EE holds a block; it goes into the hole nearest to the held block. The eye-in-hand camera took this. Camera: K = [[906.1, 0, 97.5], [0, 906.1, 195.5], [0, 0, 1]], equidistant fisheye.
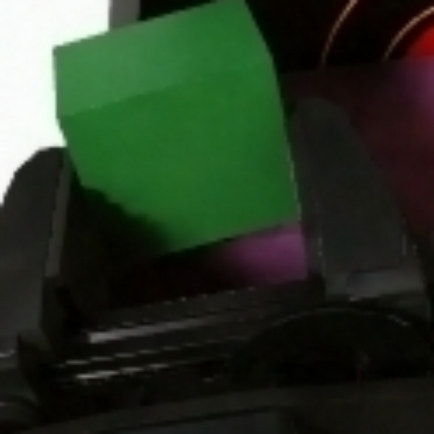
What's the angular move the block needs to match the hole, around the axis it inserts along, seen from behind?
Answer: 12 degrees clockwise

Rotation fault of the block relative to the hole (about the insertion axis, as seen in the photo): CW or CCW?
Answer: CCW

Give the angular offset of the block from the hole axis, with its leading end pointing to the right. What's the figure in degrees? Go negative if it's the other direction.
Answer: +1

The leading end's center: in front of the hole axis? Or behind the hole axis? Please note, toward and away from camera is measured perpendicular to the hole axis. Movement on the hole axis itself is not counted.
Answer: behind

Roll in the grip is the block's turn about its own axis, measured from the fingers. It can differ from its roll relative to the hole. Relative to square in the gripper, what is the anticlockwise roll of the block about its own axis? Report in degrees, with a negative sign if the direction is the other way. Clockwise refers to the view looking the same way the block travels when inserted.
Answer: +7
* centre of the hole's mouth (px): (250, 292)
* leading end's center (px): (197, 202)
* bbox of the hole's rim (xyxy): [134, 227, 367, 361]
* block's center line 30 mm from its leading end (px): (163, 81)
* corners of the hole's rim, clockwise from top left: (150, 249), (356, 227), (367, 342), (134, 361)
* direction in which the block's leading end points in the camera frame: [0.28, 0.75, 0.60]
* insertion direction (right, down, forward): [0.26, 0.76, 0.60]
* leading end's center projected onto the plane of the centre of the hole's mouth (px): (204, 228)
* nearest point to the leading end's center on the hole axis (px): (245, 265)
